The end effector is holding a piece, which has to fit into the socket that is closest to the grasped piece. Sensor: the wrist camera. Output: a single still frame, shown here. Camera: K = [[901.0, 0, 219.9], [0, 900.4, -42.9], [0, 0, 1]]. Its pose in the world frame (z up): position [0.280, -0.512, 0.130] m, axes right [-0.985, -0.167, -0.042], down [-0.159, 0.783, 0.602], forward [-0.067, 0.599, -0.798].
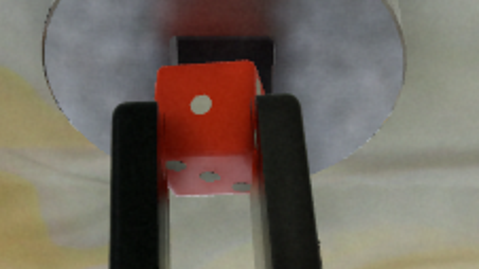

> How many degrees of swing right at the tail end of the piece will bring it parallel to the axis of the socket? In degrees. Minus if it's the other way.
0.1
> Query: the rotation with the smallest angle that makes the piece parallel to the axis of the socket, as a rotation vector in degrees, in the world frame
[15, 2, 0]
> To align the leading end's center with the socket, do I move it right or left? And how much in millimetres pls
Right, 1.0 mm
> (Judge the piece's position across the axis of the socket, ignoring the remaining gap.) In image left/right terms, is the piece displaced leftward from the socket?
Yes
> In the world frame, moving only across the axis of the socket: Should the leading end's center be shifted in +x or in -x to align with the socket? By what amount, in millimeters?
-x, 1.0 mm
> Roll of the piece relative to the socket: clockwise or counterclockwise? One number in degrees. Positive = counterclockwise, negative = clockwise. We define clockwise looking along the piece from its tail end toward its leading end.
10.4
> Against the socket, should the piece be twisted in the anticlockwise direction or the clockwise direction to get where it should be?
clockwise
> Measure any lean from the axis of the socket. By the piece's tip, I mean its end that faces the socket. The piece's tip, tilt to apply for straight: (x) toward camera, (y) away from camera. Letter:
y
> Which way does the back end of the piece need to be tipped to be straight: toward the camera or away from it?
The back end needs to be tipped toward the camera.
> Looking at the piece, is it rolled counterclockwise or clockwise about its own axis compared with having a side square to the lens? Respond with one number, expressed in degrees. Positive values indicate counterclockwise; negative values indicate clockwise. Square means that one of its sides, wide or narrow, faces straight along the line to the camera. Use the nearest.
14.4
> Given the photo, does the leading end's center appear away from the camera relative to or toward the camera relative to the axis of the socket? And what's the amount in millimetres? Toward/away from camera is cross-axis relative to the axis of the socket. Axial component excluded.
Away, 0.3 mm
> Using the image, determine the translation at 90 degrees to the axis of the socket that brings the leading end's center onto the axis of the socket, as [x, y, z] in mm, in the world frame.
[-1.0, -0.4, 0.0]
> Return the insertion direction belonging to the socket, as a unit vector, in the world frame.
[0.00, 0.00, -1.00]
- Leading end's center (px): (215, 85)
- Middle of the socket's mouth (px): (222, 74)
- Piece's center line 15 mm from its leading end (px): (209, 173)
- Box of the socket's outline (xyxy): [168, 35, 275, 110]
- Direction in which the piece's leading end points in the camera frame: [0.05, -0.78, 0.62]
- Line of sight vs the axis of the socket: 44.4°
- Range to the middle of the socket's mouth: 14.5 cm
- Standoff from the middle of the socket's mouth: 2.3 mm
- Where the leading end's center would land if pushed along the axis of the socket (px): (216, 74)
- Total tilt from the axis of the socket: 14.7°
